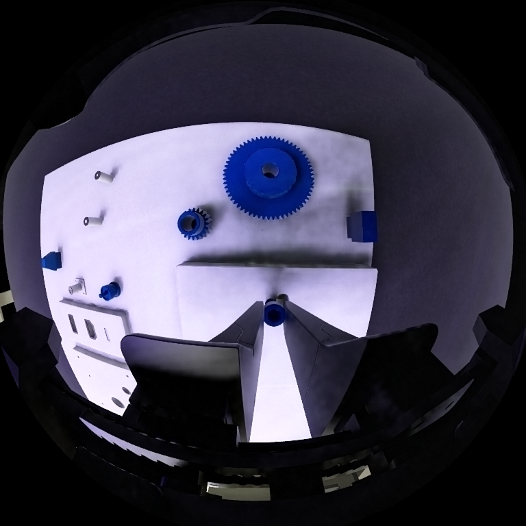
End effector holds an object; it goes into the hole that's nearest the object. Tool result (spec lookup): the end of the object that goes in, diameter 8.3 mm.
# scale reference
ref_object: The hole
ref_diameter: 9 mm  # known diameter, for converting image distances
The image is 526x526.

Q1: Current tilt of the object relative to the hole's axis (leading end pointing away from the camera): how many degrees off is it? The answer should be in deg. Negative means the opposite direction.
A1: 9
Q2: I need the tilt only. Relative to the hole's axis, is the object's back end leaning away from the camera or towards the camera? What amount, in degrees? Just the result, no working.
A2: Towards, 9°
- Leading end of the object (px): (270, 304)
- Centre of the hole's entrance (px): (282, 300)
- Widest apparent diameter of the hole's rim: 13 px
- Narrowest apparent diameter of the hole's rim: 12 px
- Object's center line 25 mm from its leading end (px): (273, 313)
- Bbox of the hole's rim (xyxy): [276, 293, 289, 306]
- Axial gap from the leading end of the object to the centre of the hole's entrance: 2 mm
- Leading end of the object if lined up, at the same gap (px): (283, 300)
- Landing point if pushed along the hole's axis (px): (270, 303)
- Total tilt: 9°
